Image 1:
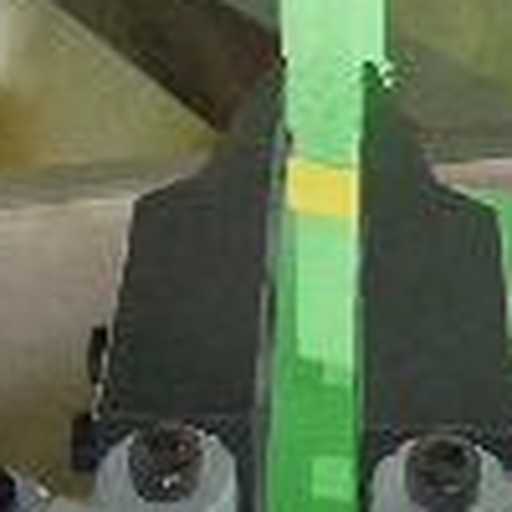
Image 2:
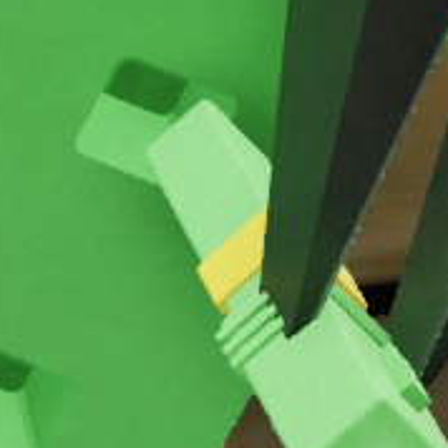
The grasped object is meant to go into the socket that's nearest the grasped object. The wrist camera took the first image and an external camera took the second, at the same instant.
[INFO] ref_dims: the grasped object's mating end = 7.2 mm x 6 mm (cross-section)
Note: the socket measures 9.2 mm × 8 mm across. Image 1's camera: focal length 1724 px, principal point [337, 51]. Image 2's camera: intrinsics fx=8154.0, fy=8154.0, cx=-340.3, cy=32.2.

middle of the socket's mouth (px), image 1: [363, 371]
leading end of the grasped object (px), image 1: [335, 351]
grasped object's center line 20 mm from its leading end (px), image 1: [334, 192]
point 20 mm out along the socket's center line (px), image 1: [376, 208]
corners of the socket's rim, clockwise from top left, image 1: [325, 352], [403, 359], [403, 391], [321, 384]
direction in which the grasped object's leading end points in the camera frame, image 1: [0.01, 0.93, 0.35]
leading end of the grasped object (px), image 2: [204, 155]
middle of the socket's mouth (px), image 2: [156, 125]
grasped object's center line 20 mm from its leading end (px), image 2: [272, 277]
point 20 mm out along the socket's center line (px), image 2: [192, 258]
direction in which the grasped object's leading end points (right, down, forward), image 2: [-0.16, -0.39, 0.91]
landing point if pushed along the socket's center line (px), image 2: [200, 140]
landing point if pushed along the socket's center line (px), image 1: [334, 369]

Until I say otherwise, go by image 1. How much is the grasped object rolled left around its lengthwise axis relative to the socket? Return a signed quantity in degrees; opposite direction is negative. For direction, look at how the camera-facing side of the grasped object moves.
23

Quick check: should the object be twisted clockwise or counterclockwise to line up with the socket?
counterclockwise

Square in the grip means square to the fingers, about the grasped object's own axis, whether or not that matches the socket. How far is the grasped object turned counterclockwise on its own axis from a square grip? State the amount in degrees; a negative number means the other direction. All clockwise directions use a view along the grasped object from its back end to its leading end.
-25

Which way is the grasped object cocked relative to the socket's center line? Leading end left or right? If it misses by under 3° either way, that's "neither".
right

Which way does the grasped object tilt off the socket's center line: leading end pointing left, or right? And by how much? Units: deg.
4° right

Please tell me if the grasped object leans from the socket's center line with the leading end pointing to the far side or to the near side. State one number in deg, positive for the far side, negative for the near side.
5

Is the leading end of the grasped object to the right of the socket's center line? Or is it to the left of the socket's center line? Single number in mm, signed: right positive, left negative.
-3

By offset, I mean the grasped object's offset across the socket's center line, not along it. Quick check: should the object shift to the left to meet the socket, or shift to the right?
It should shift to the right.

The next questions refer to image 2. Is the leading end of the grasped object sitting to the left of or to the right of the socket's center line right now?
right

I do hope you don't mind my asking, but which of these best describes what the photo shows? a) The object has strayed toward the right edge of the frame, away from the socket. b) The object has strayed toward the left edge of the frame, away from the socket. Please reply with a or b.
a
